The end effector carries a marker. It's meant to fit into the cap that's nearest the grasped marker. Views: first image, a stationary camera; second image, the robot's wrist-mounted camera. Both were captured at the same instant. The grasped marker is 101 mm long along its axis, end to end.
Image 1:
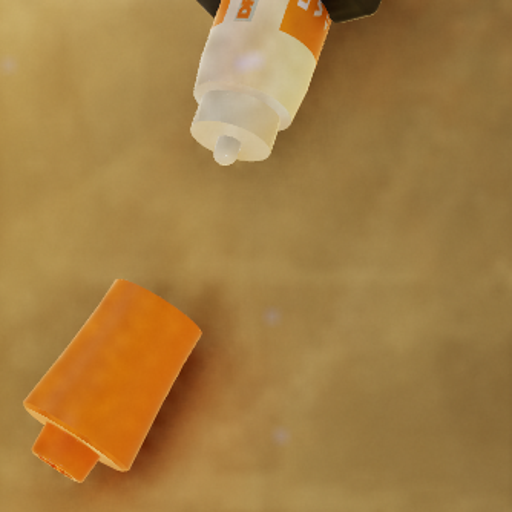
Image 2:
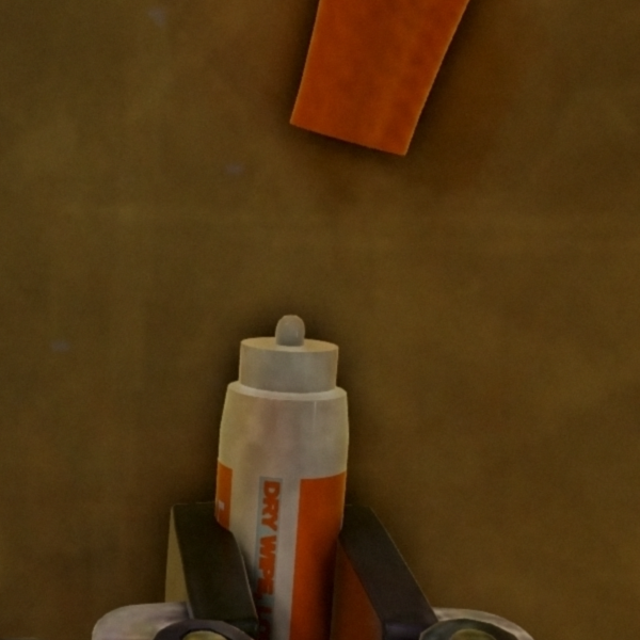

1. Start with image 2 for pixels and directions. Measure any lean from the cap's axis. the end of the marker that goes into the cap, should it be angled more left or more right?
right
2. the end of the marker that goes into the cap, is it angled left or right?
left
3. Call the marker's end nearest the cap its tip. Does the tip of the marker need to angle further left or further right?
Further right
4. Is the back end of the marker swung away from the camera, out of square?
No
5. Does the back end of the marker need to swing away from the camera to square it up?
Yes
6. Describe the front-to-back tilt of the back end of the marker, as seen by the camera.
Leaning toward the camera
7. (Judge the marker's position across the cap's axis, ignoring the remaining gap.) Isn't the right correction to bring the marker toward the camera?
No
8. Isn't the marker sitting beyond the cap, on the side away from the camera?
No
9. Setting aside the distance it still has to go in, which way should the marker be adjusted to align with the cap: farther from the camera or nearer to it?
Farther
